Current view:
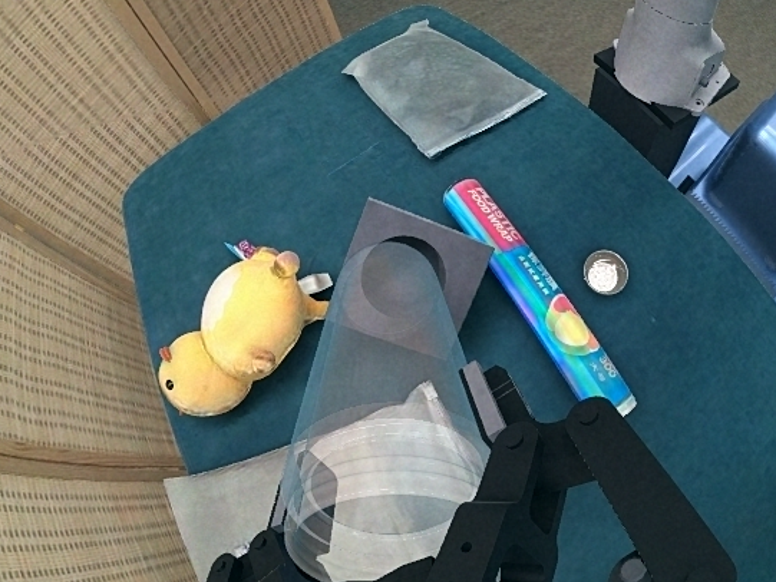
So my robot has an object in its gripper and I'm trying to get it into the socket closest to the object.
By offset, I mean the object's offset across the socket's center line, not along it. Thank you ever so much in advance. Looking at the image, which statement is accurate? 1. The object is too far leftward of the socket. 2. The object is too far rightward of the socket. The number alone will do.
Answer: 1
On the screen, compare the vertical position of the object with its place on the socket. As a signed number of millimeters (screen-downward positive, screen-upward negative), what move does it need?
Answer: +7.5 mm
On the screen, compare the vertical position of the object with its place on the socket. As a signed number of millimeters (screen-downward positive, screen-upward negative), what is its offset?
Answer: -7.5 mm
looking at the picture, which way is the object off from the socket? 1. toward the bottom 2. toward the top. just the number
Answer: 2
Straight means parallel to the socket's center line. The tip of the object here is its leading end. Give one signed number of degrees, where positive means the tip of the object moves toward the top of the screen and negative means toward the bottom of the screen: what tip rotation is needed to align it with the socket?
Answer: -7
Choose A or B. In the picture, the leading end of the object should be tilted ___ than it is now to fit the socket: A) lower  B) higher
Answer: A
